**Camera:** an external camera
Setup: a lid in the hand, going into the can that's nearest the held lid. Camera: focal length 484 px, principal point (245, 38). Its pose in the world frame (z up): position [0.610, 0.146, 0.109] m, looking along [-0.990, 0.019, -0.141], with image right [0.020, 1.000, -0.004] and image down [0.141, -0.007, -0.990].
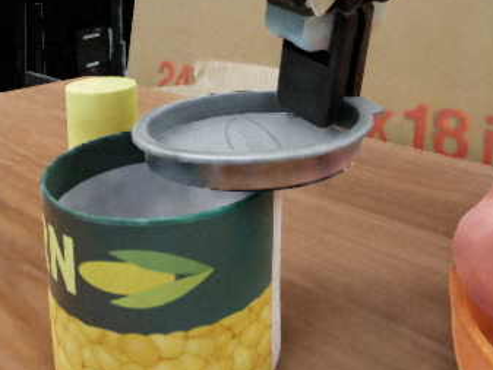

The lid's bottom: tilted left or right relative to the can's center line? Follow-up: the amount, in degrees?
right, 1 degree
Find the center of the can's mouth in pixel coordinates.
(166, 162)
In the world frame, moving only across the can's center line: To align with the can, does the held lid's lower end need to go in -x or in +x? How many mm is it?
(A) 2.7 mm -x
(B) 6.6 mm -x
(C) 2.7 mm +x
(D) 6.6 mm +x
C
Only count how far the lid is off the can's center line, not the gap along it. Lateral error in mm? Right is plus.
24.4 mm
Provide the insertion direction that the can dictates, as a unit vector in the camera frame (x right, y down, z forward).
[0.00, 0.99, 0.14]
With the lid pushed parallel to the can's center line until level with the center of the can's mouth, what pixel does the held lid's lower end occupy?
(252, 157)
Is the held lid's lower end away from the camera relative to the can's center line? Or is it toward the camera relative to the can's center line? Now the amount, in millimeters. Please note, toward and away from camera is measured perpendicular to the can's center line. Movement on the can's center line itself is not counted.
away, 1.2 mm
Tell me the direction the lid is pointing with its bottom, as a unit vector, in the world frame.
[0.01, 0.03, -1.00]
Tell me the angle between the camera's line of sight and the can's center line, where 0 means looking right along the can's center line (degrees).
68 degrees
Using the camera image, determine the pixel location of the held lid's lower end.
(252, 147)
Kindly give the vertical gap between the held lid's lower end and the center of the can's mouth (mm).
3.1 mm
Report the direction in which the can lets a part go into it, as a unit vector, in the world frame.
[0.00, 0.00, -1.00]
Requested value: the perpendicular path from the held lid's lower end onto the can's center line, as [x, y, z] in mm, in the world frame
[2.7, -24.3, 0.0]
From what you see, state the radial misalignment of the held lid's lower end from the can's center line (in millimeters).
24.4 mm
